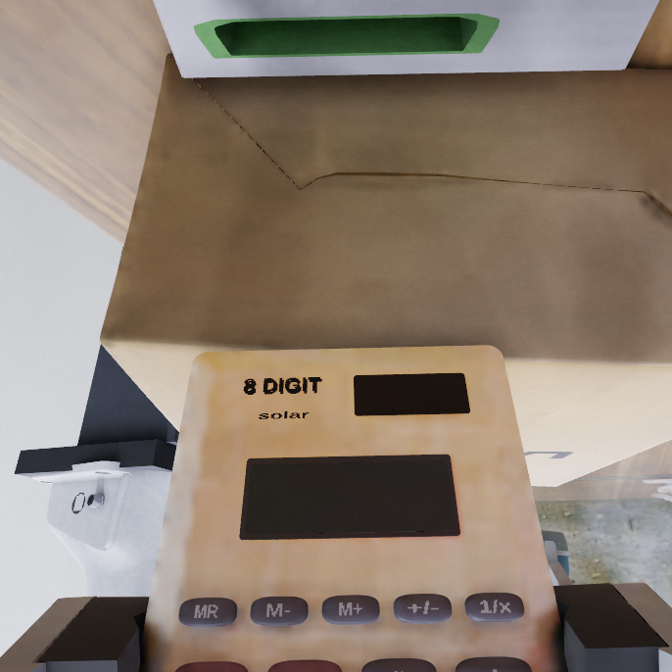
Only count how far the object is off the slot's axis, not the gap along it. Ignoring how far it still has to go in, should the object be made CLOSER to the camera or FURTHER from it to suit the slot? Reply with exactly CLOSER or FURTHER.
CLOSER
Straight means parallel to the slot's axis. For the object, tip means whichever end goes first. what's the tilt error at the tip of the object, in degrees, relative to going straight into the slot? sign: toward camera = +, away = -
-12°
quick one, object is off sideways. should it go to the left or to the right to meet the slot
to the left
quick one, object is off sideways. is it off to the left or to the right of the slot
to the right
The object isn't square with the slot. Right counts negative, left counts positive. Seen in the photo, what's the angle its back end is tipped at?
-2°
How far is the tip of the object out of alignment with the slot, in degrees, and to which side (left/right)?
2 degrees, left
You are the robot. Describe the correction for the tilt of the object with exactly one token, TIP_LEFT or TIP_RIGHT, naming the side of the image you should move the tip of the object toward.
TIP_RIGHT
